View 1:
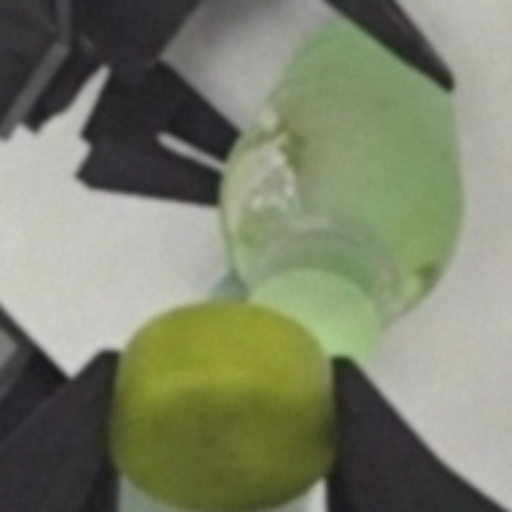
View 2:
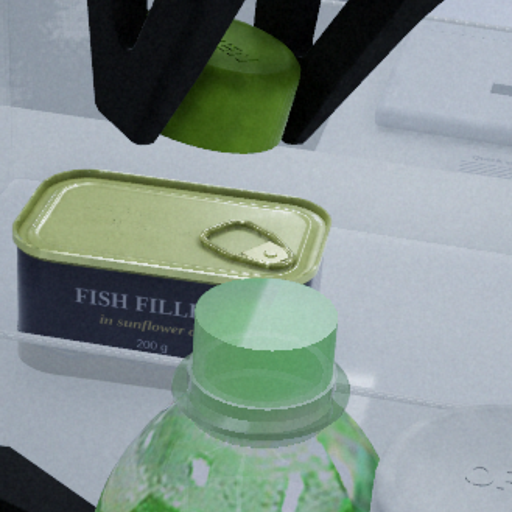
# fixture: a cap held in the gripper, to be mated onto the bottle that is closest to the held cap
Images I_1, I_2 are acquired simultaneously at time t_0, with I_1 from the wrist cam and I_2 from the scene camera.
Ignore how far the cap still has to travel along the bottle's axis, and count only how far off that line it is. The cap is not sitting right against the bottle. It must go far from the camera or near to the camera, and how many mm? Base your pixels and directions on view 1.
Far from the camera, by 11.3 mm.
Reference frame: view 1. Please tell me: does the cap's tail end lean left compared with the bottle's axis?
No
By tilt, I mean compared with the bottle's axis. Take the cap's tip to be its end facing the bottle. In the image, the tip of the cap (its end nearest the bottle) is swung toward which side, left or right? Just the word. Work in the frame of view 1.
left
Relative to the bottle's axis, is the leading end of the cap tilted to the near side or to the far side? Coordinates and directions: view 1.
Near side
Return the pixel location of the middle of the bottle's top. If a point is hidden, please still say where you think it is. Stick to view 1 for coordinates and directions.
[311, 328]
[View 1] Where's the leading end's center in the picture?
[225, 383]
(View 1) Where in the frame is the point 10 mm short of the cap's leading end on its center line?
[222, 435]
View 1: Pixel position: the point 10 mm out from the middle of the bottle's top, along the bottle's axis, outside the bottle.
[304, 359]
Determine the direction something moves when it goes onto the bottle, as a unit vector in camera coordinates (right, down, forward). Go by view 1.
[0.21, -0.27, 0.94]
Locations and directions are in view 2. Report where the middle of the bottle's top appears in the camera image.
[267, 312]
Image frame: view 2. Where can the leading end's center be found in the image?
[197, 112]
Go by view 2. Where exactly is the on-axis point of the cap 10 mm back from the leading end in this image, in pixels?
[213, 60]
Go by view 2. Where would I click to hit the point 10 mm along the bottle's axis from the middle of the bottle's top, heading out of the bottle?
[270, 263]
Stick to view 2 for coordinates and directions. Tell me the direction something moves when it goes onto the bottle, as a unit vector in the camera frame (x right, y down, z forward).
[-0.12, 0.89, 0.43]
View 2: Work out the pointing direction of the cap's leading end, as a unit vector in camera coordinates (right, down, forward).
[-0.33, 0.87, 0.36]
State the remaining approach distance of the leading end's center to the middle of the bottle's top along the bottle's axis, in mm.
35.8 mm
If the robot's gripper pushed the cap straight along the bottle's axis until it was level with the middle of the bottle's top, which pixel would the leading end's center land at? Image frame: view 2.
[187, 291]
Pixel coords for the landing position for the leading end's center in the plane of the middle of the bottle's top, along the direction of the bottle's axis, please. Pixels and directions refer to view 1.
[270, 262]
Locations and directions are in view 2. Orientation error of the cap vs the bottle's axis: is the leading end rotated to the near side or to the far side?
Near side
